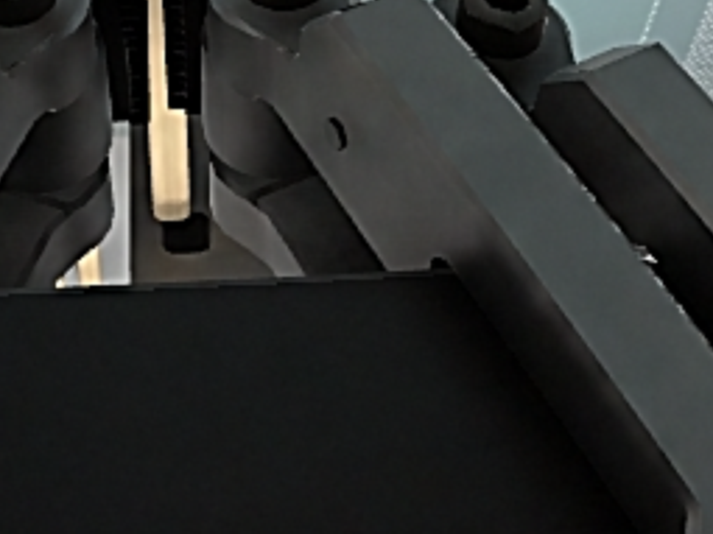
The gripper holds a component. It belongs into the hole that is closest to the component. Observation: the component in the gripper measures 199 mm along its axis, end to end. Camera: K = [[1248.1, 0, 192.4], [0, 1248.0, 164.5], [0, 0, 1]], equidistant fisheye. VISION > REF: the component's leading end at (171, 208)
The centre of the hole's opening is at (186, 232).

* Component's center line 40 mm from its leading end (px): (162, 18)
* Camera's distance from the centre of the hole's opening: 19.6 cm
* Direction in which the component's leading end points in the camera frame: [0.02, 0.66, 0.75]
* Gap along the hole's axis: 2 mm
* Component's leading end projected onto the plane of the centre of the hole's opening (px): (171, 215)

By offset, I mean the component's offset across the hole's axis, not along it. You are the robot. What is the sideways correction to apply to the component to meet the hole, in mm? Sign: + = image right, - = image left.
+2 mm

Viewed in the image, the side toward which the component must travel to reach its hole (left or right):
Right

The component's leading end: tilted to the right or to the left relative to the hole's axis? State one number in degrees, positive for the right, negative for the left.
1

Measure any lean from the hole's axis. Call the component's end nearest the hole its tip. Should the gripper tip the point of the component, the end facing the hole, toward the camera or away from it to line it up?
Away from it

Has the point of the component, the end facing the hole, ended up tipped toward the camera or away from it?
Toward the camera

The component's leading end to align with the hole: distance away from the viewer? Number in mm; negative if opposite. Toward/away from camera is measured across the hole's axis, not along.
-3

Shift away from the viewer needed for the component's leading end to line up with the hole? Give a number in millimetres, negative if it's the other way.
-3
